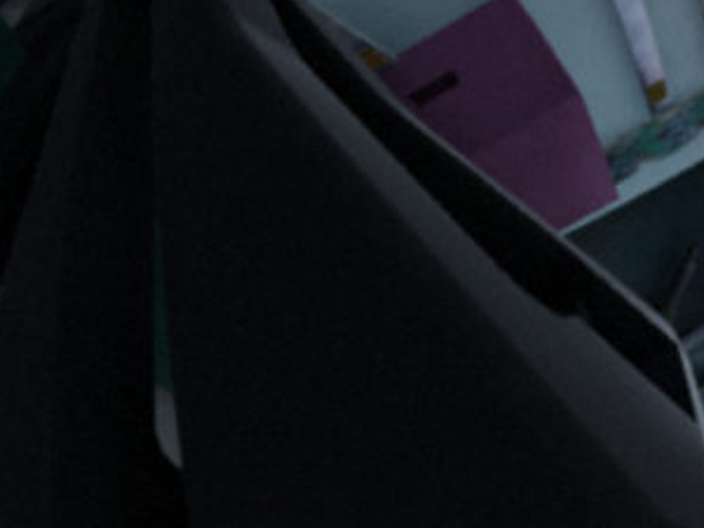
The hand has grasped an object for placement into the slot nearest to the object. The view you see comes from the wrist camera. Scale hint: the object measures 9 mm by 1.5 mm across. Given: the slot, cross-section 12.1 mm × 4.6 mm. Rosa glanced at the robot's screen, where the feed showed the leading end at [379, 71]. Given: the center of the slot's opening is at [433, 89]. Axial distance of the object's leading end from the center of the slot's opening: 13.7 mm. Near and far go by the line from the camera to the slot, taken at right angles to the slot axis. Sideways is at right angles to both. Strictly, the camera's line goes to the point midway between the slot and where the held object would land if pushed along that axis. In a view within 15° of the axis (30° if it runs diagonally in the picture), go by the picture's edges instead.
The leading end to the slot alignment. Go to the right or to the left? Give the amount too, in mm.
Right, 6.7 mm

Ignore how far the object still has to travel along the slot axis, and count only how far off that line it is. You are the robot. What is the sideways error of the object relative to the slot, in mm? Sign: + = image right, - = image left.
-6.7 mm

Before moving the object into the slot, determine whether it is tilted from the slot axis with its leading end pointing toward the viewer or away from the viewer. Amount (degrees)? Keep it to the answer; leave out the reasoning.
Away, 19°

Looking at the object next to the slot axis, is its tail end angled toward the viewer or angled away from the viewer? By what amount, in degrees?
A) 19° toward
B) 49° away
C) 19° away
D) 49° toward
A

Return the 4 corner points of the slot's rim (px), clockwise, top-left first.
[407, 95], [453, 69], [460, 83], [413, 110]

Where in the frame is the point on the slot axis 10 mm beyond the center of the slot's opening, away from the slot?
[414, 64]

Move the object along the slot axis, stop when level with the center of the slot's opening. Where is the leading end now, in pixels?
[407, 104]

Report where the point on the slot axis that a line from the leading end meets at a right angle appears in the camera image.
[407, 54]
